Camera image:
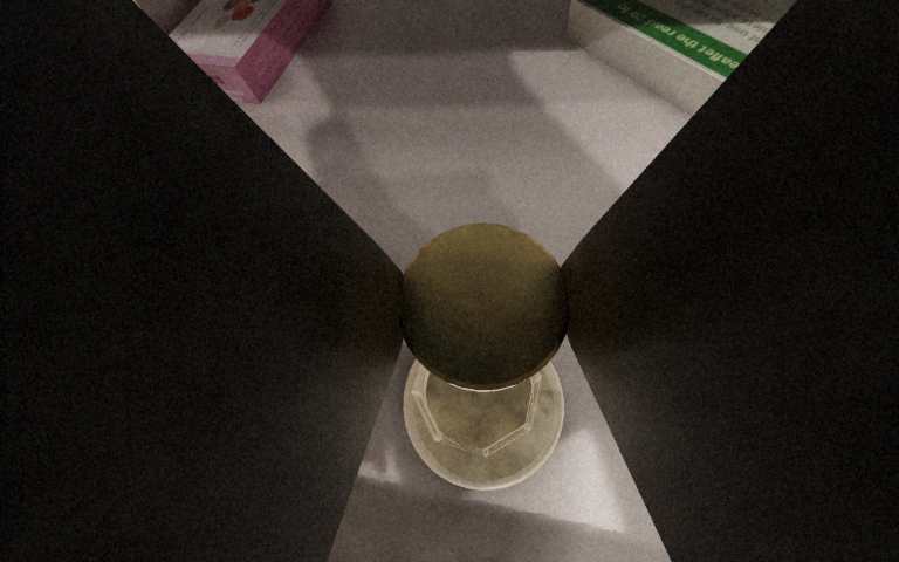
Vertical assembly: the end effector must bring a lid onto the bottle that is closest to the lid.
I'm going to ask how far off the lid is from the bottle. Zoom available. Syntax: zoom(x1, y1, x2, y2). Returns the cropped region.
zoom(140, 132, 570, 562)
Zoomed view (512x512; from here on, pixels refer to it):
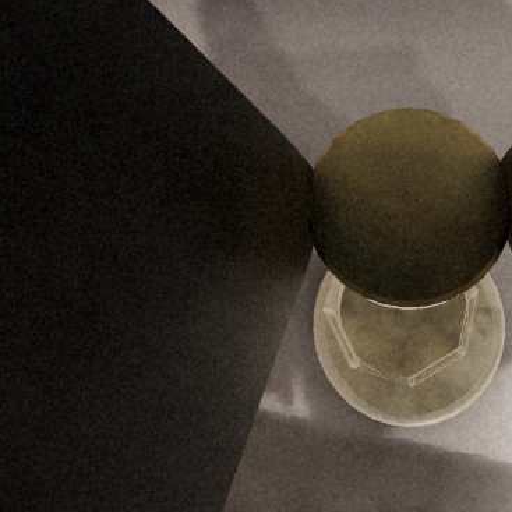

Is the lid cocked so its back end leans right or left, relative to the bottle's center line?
right

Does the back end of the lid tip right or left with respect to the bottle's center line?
right

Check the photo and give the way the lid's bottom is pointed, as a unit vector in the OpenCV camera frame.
[0.08, 0.32, 0.94]

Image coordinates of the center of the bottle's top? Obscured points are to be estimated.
(399, 300)

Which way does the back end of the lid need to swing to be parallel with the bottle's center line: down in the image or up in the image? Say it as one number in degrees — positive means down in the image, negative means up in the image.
-6.9

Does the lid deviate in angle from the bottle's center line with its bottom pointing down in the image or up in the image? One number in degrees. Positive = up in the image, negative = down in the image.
6.9

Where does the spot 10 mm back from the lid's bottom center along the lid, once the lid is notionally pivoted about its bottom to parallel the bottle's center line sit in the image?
(404, 192)

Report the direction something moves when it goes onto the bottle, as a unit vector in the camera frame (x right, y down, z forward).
[0.13, 0.43, 0.89]

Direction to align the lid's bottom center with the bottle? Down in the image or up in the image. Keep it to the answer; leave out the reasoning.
down

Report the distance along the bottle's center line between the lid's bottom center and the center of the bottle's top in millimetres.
Can't tell exactly when looking along the axis: roughly 0 to 10 mm. A side view would help.

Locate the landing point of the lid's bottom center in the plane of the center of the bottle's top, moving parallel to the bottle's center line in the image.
(409, 226)
